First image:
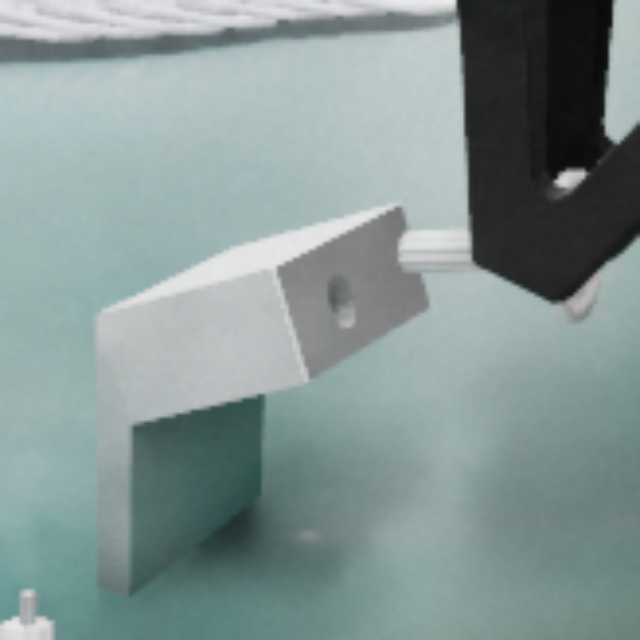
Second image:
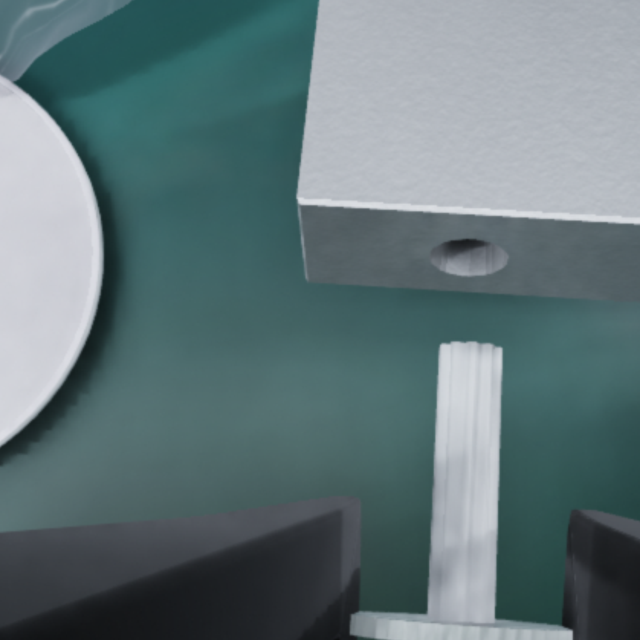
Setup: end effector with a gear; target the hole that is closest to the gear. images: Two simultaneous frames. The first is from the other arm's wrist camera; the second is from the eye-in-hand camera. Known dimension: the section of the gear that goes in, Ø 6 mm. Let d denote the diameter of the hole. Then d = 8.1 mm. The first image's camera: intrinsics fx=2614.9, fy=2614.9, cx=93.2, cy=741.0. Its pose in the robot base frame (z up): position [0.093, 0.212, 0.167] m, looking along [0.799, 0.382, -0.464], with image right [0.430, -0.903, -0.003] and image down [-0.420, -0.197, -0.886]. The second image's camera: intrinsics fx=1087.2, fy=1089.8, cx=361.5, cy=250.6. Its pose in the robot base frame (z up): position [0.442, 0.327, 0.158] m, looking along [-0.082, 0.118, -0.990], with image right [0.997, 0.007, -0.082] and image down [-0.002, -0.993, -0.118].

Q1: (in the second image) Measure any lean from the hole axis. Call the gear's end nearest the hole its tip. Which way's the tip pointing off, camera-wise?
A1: Toward the camera.
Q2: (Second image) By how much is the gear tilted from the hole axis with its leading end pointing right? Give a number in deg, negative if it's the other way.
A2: 1
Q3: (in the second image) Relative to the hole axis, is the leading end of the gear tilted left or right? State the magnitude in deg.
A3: 1° right
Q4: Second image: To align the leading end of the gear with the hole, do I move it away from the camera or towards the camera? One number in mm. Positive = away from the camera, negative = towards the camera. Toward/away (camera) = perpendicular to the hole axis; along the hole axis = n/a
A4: 4.5
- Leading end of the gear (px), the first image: [406, 252]
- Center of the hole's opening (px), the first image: [342, 301]
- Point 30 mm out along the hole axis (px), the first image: [528, 253]
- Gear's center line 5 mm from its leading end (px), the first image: [438, 251]
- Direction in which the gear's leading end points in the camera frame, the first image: [-0.87, -0.06, 0.49]
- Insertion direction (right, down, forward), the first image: [-0.82, 0.13, 0.55]
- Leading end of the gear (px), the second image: [470, 348]
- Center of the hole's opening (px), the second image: [468, 258]
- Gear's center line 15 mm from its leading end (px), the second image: [464, 510]
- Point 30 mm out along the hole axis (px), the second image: [460, 551]
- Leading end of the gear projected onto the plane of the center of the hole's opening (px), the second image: [473, 237]
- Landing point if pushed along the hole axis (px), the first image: [333, 271]
